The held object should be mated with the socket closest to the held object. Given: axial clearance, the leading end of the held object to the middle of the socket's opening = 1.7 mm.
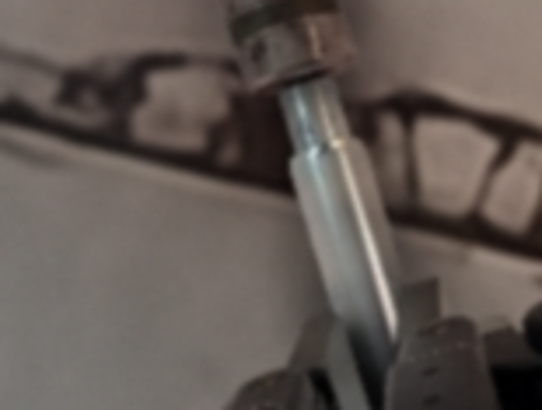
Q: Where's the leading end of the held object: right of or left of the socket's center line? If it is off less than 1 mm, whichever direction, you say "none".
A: none

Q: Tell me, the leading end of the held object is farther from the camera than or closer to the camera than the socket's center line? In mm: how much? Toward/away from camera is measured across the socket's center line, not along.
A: Hard to tell from this view: somewhere between 2 mm closer and 15 mm farther. A closer look or another angle would help.

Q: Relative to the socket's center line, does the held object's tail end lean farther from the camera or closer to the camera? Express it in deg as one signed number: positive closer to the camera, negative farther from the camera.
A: 4

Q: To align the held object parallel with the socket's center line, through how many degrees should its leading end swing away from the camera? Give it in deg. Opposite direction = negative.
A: -4

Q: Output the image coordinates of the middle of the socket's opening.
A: [303, 78]

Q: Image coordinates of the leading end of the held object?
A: [306, 89]

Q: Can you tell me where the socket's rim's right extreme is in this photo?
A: [335, 68]

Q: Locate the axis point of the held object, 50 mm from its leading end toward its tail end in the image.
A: [382, 338]

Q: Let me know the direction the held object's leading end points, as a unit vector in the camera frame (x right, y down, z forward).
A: [-0.29, -0.95, -0.06]

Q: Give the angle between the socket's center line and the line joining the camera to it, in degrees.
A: 81°

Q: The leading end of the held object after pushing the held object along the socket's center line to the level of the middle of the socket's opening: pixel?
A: [303, 80]
